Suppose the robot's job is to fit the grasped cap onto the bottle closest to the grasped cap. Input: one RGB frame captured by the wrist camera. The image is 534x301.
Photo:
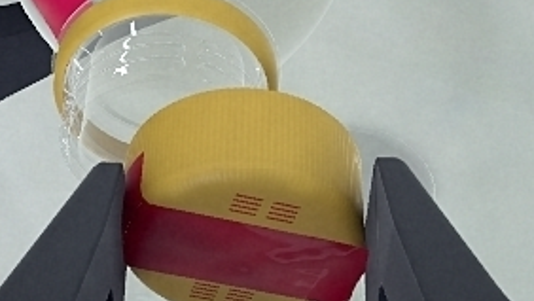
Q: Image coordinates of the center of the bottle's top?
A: [162, 155]
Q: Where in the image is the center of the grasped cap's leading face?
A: [243, 171]
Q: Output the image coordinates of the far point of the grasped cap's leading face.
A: [237, 244]
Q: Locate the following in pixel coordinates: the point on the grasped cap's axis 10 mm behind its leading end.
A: [242, 234]
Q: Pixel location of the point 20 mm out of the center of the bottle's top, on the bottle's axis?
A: [153, 273]
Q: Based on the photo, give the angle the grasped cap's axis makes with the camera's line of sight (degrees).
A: 48
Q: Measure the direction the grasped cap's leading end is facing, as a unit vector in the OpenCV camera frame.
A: [0.00, -0.73, 0.69]
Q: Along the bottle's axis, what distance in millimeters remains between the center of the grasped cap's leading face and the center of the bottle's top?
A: 4.7 mm
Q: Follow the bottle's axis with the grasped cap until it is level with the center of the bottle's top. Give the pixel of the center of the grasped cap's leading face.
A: [243, 146]
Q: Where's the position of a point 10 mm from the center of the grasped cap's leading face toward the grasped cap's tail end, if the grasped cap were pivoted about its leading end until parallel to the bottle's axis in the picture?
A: [243, 230]
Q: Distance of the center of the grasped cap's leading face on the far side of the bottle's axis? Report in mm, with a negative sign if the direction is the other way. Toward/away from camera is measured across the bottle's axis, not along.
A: -2.1
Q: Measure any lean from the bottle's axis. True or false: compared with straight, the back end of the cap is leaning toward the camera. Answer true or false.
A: false
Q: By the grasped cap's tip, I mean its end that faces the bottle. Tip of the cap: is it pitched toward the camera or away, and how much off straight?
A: Toward, 4°
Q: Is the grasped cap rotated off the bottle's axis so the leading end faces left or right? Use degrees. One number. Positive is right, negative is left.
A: 1
